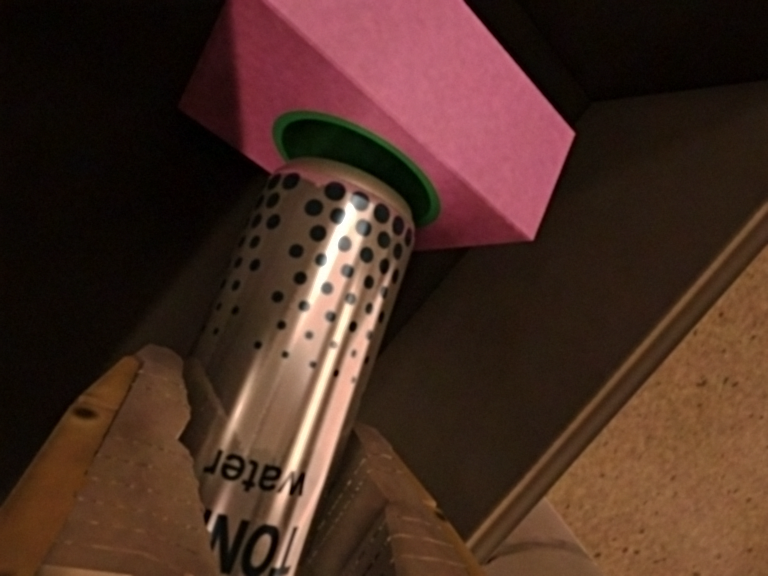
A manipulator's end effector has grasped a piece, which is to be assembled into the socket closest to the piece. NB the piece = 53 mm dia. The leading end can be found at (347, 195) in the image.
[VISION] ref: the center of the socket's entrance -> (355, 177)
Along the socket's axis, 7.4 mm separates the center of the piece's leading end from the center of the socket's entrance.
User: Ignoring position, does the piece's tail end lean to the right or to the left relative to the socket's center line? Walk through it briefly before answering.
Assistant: Leading end at (347, 195)
50 mm back along its center line: (293, 335)
If it were straight, that would be at (278, 328)
The difference has a component of 16.9 px to the right
At about 3.24 px/mm, that's 16.9 / 3.24 = 5.2 mm
Its tail end leans asin(5.2 / 50) = 6° that way, so its leading end points to the left
Answer: Right

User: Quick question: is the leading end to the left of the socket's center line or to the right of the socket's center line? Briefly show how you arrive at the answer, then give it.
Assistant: Leading end at (347, 195), socket at (355, 177)
Gap along the axis ≈ 7.4 mm
Pushed straight in, it lands at (357, 177)
Its miss has a component of 1.8 px to the right
Scale that way ≈ 2.96 px/mm
Offset = 1.8 / 2.96 = 0.6 mm
Answer: Right
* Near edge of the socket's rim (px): (374, 140)
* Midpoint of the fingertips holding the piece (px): (252, 407)
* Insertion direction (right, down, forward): [0.42, -0.88, 0.24]
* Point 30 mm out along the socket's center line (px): (315, 252)
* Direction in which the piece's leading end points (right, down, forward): [0.32, -0.92, 0.24]
